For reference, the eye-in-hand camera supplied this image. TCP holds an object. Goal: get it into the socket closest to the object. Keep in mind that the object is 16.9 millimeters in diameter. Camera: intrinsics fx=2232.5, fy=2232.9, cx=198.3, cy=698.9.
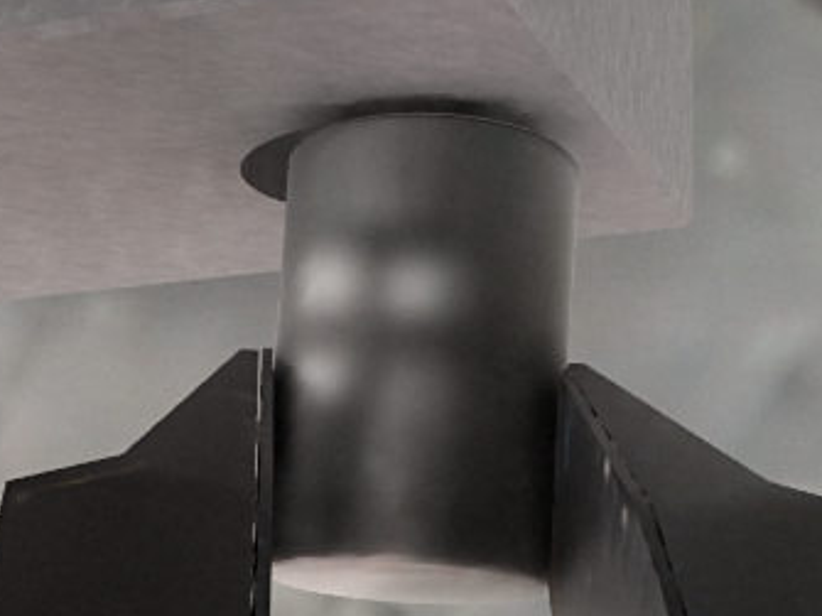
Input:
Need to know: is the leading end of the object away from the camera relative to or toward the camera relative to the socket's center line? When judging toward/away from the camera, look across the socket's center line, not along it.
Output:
toward

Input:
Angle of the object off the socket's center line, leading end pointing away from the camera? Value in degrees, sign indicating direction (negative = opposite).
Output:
1
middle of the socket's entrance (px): (392, 170)
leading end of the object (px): (434, 159)
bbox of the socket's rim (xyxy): [240, 118, 545, 214]
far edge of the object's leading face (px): (432, 204)
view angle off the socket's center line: 72 degrees
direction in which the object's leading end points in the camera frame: [0.08, -0.99, 0.08]
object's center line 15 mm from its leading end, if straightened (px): (433, 412)
